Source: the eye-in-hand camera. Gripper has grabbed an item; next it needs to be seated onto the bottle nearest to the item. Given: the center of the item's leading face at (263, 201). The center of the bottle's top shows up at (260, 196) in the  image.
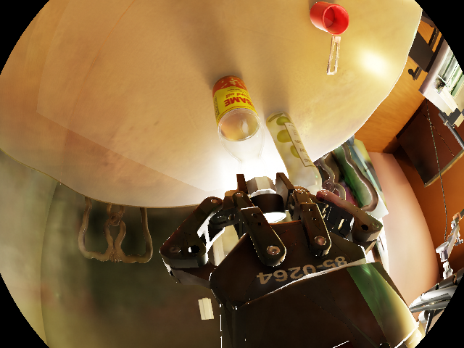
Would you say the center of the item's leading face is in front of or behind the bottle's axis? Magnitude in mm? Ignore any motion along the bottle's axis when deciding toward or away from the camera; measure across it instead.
Unclear from this view: somewhere between 10.0 mm in front and 1.0 mm behind. I'd look again from closer, or from another side.

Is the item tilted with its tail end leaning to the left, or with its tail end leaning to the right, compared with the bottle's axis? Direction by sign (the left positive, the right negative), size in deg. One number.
5.1

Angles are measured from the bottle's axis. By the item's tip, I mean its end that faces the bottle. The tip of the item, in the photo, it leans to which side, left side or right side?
right

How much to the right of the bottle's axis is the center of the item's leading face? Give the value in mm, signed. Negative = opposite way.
1.1
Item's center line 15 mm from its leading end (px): (266, 217)
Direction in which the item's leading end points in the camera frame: [-0.07, -0.84, 0.54]
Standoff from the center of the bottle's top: 7.9 mm
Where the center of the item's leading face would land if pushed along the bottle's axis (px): (261, 193)
